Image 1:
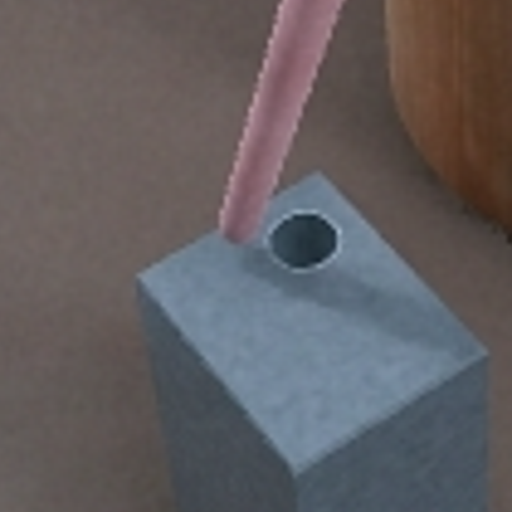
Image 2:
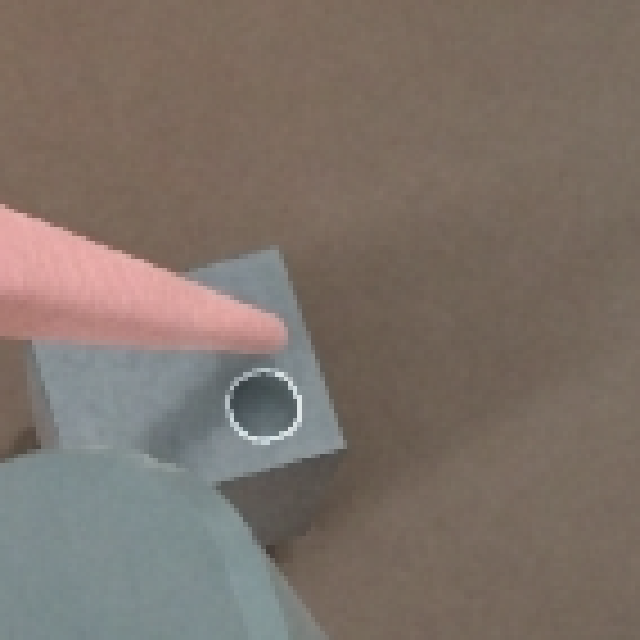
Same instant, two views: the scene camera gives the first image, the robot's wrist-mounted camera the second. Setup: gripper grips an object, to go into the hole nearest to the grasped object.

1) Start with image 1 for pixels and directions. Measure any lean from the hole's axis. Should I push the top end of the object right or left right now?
Left
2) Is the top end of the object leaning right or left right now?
Right
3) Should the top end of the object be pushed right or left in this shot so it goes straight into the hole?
Left.
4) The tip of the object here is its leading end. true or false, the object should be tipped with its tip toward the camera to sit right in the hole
true
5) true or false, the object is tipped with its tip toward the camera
false
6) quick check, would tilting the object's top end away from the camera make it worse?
no
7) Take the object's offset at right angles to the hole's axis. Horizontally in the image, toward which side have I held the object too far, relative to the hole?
The left.
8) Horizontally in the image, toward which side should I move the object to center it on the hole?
The right.
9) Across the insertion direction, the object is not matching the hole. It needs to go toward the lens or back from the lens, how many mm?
Back from the lens, 0.8 mm.
